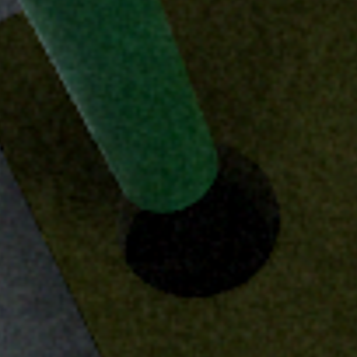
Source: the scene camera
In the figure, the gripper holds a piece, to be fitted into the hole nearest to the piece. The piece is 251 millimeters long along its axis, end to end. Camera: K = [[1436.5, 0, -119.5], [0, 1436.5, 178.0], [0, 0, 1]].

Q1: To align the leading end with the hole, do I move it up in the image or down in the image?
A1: Down

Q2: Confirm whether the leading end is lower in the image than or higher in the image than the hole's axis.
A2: Higher

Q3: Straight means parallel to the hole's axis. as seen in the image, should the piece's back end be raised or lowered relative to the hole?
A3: it should be lowered.

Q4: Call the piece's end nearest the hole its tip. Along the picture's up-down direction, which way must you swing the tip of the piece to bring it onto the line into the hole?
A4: Upward

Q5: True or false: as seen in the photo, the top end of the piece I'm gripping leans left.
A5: True

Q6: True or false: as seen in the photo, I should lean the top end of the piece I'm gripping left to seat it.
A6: False
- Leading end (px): [167, 167]
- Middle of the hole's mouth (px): [196, 219]
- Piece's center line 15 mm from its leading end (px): [131, 83]
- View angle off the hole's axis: 9 degrees

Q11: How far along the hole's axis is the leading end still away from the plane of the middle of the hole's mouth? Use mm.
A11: Unclear from nearly end-on: about 0 to 9 mm. A side view would settle it.
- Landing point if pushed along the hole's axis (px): [168, 178]
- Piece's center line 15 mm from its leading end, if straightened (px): [163, 128]
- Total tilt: 15 degrees
